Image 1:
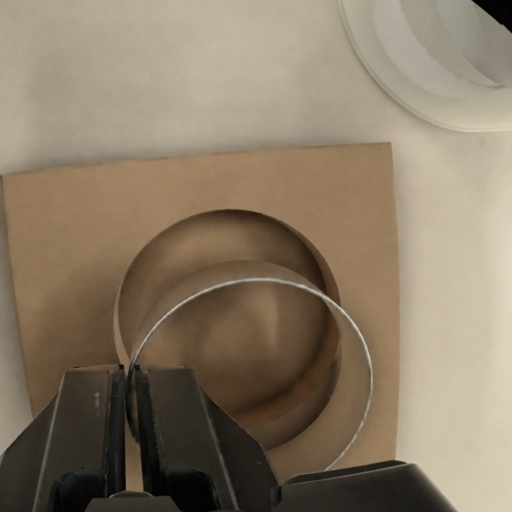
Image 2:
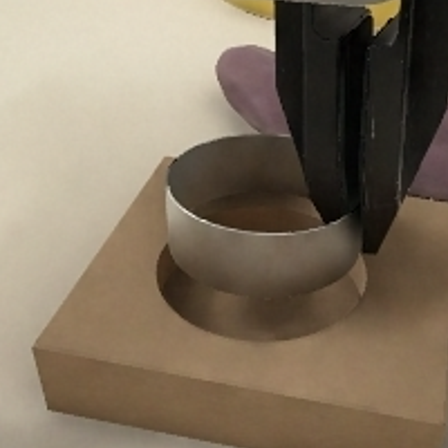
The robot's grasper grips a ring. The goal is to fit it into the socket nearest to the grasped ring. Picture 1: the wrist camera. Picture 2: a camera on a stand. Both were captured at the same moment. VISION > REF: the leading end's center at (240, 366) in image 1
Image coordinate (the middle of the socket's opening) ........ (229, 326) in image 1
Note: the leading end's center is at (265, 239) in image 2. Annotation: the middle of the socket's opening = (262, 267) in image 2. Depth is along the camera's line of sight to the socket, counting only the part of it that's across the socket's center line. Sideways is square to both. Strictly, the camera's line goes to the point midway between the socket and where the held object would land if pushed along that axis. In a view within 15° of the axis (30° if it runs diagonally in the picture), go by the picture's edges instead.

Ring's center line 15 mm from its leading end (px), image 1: (251, 396)
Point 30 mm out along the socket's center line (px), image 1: (249, 373)
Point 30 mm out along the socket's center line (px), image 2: (265, 160)
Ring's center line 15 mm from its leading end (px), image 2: (267, 186)
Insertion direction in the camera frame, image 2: [-0.08, 0.77, 0.64]
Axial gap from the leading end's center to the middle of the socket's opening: 2 mm
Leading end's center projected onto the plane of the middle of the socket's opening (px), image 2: (265, 244)
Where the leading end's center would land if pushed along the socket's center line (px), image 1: (239, 364)
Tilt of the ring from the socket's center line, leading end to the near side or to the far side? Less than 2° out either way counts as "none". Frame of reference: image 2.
Near side
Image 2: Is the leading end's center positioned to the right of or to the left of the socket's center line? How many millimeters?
Right, 1 mm
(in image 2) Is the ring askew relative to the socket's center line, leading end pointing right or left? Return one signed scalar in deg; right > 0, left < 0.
-0.1
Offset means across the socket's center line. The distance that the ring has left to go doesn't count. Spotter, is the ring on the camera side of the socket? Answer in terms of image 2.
No
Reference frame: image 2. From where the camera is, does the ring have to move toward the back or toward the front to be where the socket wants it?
front
